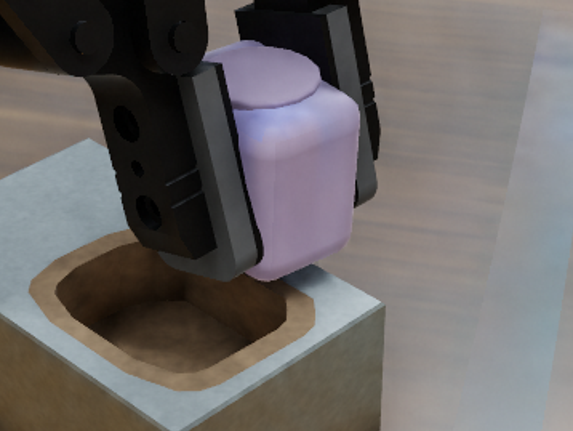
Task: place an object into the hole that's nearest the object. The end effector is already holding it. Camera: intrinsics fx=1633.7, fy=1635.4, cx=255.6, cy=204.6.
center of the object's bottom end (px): (254, 234)
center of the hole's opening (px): (167, 300)
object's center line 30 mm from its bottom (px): (255, 91)
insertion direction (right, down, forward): [0.01, 0.84, 0.55]
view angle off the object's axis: 55°
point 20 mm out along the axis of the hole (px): (163, 206)
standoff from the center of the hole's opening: 5.1 mm
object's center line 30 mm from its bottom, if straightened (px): (253, 89)
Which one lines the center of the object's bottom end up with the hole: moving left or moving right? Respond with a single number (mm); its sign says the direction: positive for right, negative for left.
-15.9
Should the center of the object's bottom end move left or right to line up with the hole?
left
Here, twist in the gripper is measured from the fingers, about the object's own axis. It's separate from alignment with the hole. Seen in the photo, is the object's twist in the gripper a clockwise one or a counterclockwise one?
It's a clockwise twist.
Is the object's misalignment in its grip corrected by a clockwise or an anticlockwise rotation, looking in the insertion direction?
Anticlockwise
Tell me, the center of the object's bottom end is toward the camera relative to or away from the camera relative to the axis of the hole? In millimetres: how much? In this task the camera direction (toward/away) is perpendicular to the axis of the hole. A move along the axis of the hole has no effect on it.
away, 12.6 mm
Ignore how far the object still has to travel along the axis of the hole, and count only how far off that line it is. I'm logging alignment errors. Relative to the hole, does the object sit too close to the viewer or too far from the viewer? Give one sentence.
It sits too far from the viewer.
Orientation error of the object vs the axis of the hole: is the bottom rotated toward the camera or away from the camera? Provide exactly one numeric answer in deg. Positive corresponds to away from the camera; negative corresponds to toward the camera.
1
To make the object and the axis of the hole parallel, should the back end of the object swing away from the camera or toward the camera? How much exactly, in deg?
away, 1°
